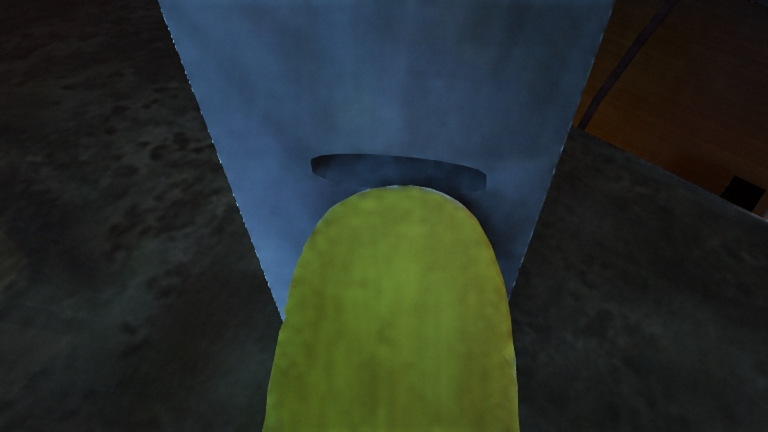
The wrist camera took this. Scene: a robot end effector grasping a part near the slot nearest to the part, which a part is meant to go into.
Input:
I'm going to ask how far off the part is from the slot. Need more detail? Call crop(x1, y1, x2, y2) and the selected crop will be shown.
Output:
crop(190, 40, 570, 420)
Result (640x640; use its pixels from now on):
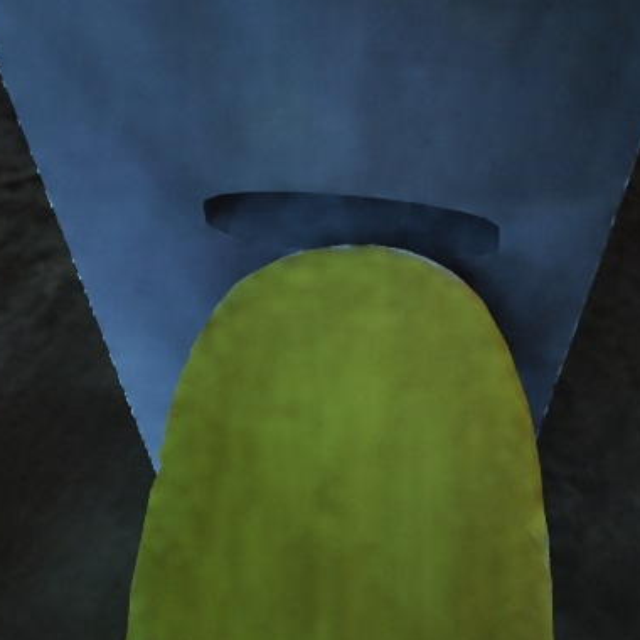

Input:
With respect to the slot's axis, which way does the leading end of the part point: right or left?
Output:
Left

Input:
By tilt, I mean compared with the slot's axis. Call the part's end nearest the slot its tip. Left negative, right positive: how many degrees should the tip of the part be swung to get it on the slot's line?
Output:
7.8°

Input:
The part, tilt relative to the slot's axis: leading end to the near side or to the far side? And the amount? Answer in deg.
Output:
Near side, 0.2 degrees
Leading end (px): (351, 251)
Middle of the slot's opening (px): (348, 225)
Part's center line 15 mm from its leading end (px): (351, 426)
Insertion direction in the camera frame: [0.16, -0.73, 0.66]
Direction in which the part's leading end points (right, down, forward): [0.03, -0.76, 0.65]
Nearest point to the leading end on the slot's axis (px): (342, 251)
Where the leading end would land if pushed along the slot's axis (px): (357, 225)
